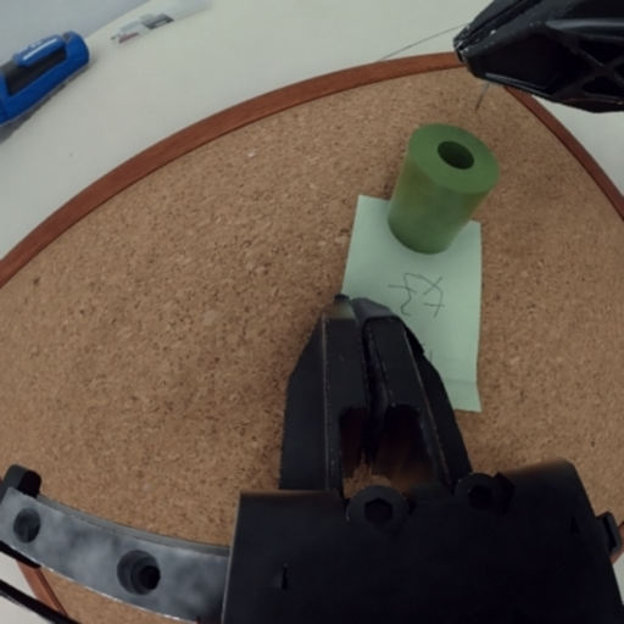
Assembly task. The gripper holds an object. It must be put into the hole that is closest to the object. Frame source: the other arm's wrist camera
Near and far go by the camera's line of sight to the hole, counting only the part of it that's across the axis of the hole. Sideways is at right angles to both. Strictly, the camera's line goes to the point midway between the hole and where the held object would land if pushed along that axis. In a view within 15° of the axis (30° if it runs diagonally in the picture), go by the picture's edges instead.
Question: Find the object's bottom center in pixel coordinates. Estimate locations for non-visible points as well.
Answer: [474, 113]

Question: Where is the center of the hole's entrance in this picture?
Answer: [456, 154]

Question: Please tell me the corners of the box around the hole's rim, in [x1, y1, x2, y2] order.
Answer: [437, 141, 474, 169]

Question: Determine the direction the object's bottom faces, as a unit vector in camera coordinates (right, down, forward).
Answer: [-0.01, 0.36, 0.93]

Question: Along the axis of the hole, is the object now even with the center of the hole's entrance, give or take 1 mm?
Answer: no

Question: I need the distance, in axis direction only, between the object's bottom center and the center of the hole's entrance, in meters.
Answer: 0.0159 m

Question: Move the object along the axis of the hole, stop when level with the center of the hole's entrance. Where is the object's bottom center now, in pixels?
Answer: [456, 153]
